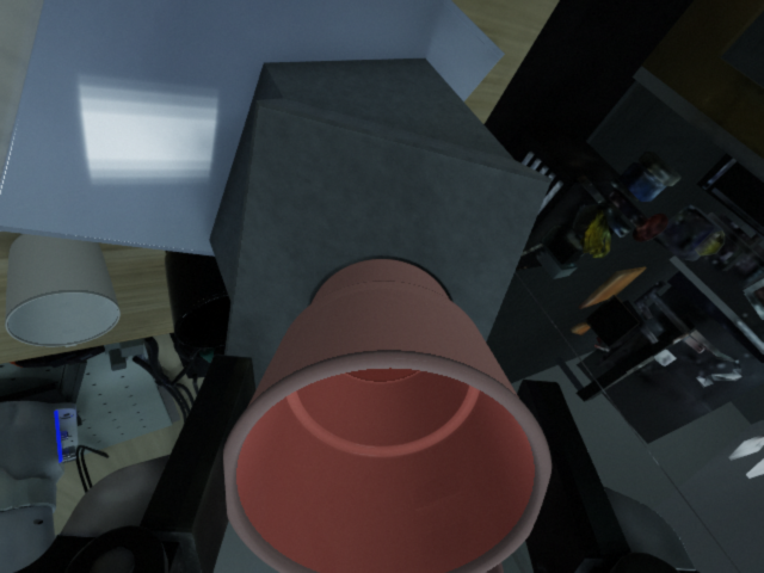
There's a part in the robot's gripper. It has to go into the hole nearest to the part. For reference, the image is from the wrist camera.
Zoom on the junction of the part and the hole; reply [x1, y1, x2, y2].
[100, 133, 540, 573]
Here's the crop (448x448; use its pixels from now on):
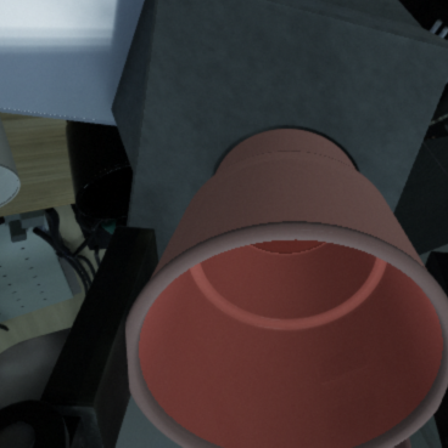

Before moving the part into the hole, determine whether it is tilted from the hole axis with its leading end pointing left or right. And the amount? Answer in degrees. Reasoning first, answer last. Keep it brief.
Leading end at [286, 195]
50 mm back along its center line: [289, 307]
If it were straight, that would be at [287, 307]
The difference has a component of 2.2 px right
At about 4.6 px/mm, that's 2.2 / 4.6 = 0.5 mm
Its tail end leans asin(0.5 / 50) = 1° that way, so its leading end points left
Final answer: 1 deg left

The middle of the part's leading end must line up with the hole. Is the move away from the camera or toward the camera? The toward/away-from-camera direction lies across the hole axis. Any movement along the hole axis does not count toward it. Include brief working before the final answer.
Leading end at [286, 195], hole at [285, 198]
Gap along the axis ≈ 2.8 mm
Pushed straight in, it lands at [286, 191]
Its miss has a component of 7.2 px toward the camera
Scale that way ≈ 2.68 px/mm
Offset = 7.2 / 2.68 = 2.7 mm
Final answer: Away

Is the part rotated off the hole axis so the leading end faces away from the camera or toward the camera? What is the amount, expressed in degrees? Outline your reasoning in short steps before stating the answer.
Leading end at [286, 195]
50 mm back along its center line: [289, 307]
If it were straight, that would be at [287, 307]
The difference has a component of 0.2 px away from the camera
At about 3.56 px/mm, that's 0.2 / 3.56 = 0.1 mm
Its tail end leans asin(0.1 / 50) = 0° that way
Final answer: 0 deg

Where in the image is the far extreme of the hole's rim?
[286, 262]

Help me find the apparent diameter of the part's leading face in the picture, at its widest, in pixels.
146

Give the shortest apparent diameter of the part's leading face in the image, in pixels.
128

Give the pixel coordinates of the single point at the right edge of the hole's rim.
[363, 197]

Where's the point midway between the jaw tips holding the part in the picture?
[291, 249]

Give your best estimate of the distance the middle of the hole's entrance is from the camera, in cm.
14.7 cm

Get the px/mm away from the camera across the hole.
2.7

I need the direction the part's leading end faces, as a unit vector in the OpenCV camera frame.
[-0.02, -0.41, 0.91]

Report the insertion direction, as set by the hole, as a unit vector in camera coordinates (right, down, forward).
[-0.01, -0.41, 0.91]

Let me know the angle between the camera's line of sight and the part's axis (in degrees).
29

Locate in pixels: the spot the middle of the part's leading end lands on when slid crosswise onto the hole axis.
[285, 202]

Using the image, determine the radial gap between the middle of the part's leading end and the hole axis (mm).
2.7
